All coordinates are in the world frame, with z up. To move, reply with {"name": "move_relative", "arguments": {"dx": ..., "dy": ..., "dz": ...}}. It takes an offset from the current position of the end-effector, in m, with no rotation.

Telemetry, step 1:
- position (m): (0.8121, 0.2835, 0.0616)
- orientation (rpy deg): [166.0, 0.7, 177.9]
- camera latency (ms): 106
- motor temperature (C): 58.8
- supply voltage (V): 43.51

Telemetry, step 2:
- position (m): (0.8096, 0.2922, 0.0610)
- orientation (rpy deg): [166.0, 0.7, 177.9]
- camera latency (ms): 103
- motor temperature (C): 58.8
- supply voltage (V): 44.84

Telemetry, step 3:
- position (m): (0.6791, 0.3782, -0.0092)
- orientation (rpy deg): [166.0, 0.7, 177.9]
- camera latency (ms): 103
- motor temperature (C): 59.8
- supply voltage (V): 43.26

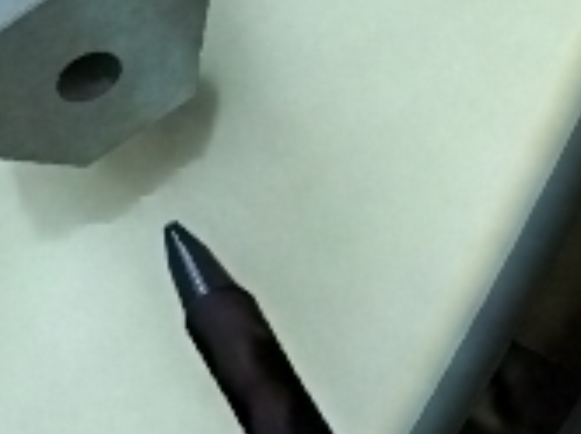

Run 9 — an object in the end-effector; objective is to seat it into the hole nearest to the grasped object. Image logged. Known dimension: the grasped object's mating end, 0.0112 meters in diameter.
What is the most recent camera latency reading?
103 ms

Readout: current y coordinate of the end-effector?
0.3782

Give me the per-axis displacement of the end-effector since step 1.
(-0.1330, 0.0947, -0.0708)
